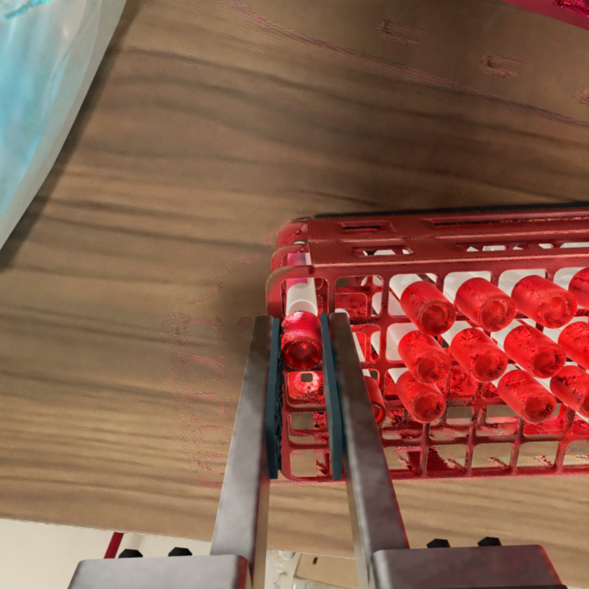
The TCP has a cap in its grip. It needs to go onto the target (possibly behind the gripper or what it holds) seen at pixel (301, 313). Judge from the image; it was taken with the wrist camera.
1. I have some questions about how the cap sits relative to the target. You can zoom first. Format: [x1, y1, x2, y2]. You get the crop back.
[270, 270, 370, 370]
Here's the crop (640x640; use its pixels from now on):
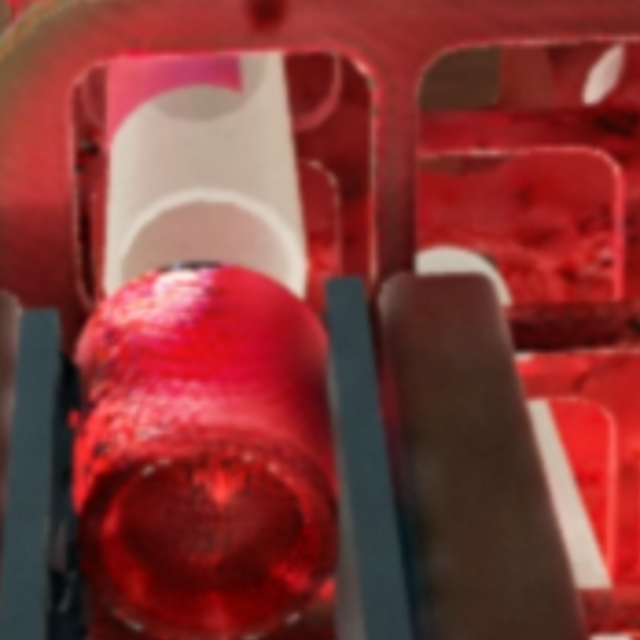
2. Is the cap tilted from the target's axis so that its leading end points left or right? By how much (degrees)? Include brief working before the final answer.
Leading end at (203, 370)
10 mm back along its center line: (207, 472)
If it were straight, that would be at (206, 458)
The difference has a component of 0.7 px right
At about 18.94 px/mm, that's 0.7 / 18.94 = 0.0 mm
Its tail end leans asin(0.0 / 10) = 0° that way
Answer: 0 degrees
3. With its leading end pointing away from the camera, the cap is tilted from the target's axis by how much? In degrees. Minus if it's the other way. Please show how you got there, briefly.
If it were straight, the cap would be seen about 28° from end-on
It's seen about 33° from end-on
Its tail end leans 33 - 28 = 5° away from the camera, so its leading end points toward the camera
Answer: -5
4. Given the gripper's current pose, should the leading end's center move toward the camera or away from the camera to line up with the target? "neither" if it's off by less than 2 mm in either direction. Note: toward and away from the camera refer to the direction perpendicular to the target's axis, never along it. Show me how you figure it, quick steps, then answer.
Leading end at (203, 370), target at (205, 277)
Gap along the axis ≈ 1.5 mm
Pushed straight on, it lands at (203, 357)
Its miss has a component of 79.3 px away from the camera
Scale that way ≈ 15.96 px/mm
Offset = 79.3 / 15.96 = 5.0 mm
Answer: Toward
